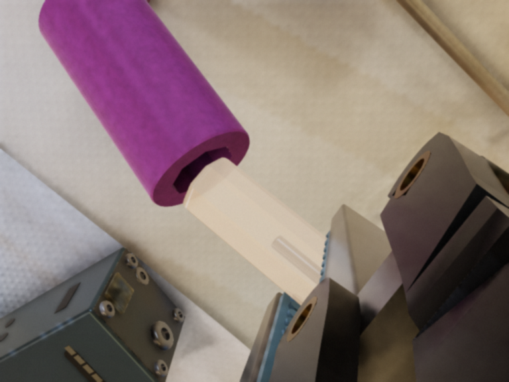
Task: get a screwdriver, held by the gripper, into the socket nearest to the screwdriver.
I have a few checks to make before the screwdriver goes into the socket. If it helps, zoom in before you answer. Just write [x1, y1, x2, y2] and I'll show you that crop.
[20, 30, 330, 340]
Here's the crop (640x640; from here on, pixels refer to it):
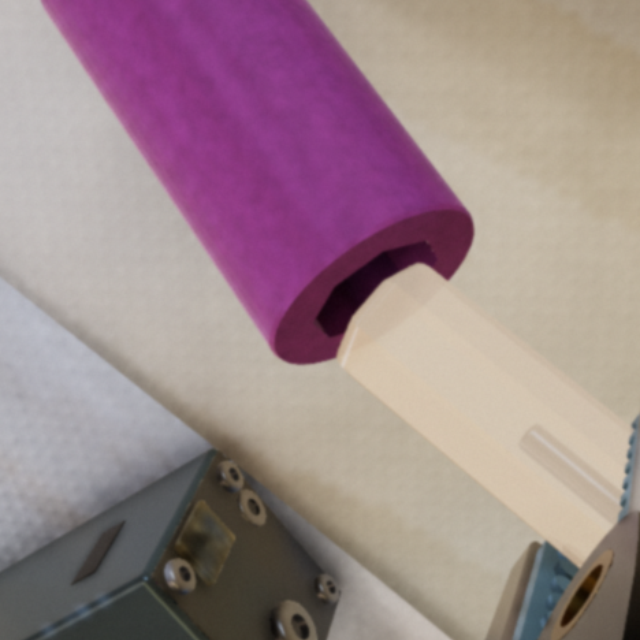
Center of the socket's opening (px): [377, 289]
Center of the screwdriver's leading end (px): [378, 312]
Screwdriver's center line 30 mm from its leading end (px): [583, 481]
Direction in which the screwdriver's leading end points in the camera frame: [-0.75, -0.60, 0.25]
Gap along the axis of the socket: 6.6 mm
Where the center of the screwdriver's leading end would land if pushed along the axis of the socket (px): [347, 269]

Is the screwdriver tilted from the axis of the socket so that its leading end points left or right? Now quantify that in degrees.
Left, 14°

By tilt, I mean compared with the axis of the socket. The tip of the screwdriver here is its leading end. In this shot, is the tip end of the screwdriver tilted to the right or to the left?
It's tilted to the left.

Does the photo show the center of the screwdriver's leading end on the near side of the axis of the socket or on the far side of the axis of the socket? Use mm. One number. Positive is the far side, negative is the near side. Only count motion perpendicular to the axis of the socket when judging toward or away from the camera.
-10.3

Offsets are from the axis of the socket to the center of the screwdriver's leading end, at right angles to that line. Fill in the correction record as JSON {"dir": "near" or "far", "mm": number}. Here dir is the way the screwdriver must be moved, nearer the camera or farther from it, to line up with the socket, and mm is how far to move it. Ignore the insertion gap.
{"dir": "far", "mm": 10.3}
